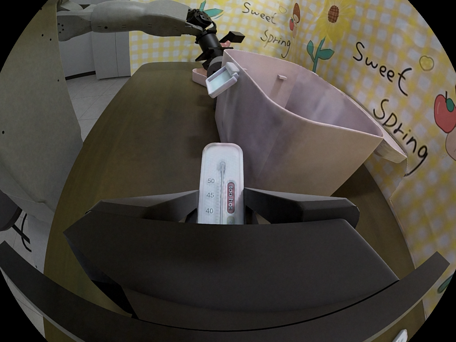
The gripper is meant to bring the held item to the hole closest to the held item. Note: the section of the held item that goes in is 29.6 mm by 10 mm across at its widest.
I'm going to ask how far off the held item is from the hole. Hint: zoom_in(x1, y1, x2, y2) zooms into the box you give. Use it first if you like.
zoom_in(130, 20, 380, 270)
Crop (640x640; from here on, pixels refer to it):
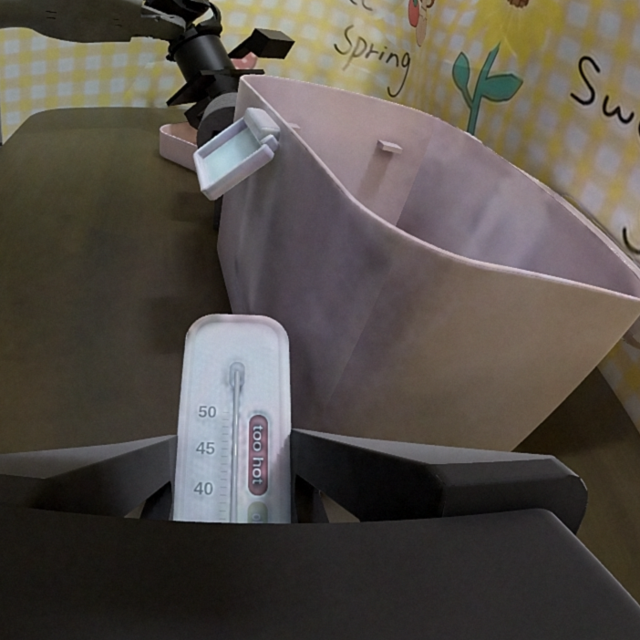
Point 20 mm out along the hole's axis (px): (231, 147)
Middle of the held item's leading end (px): (237, 321)
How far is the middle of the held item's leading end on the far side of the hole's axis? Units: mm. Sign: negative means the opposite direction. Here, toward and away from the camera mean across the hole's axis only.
-9
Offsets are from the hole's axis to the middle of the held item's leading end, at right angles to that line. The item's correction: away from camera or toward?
Away from the camera.
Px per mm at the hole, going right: 1.4
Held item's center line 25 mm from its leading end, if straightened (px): (236, 384)
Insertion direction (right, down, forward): [-0.01, -0.76, 0.65]
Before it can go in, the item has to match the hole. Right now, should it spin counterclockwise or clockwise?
clockwise
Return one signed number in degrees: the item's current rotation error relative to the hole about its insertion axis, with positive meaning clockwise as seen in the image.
-7
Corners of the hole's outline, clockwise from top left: (212, 130), (255, 135), (252, 149), (210, 144)
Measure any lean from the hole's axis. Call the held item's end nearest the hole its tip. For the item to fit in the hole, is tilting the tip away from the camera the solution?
Yes
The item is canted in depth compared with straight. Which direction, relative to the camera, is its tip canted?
Toward the camera
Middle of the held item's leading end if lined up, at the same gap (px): (214, 342)
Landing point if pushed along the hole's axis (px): (242, 128)
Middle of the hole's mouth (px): (232, 139)
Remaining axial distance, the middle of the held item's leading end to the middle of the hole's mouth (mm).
Unclear at this size: probably 189 to 223 mm. A closer look would help.
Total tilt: 16°
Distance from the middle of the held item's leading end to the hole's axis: 11 mm
